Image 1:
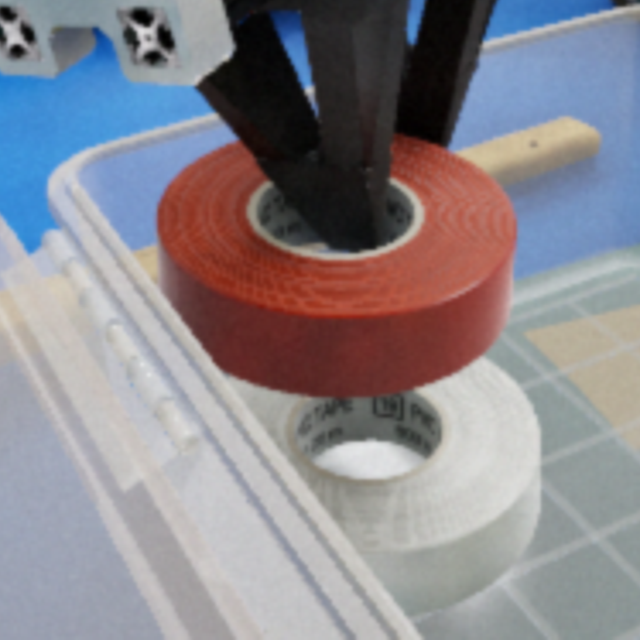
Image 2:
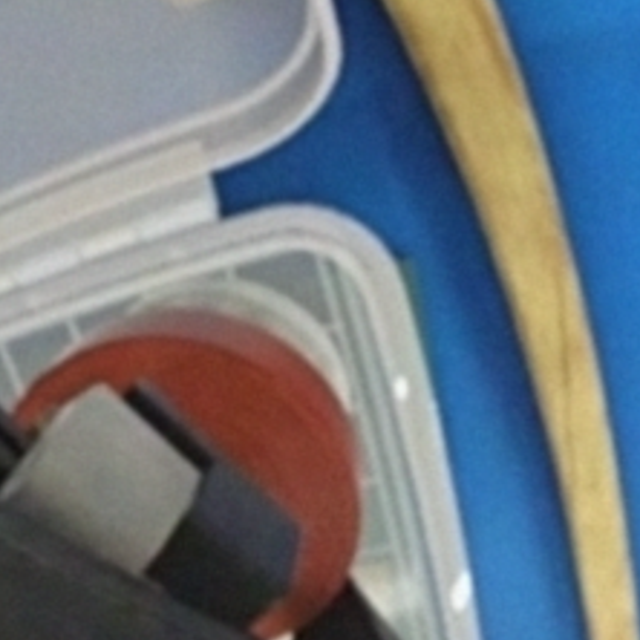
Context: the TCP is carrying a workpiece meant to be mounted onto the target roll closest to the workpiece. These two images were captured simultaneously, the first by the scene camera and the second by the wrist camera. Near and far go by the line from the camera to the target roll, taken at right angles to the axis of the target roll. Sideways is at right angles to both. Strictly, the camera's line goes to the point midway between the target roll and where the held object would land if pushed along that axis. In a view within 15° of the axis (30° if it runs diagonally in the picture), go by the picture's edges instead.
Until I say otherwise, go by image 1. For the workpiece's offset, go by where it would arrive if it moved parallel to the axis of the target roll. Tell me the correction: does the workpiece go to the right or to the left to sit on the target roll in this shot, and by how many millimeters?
To the right, 6.0 millimeters
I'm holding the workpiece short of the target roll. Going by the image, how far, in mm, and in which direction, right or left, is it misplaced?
6.0 mm, left
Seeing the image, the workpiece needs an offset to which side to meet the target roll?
The right
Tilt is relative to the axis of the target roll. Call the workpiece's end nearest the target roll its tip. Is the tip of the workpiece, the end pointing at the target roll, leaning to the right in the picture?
No
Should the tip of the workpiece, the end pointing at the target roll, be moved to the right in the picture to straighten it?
Yes
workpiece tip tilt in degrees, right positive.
-3
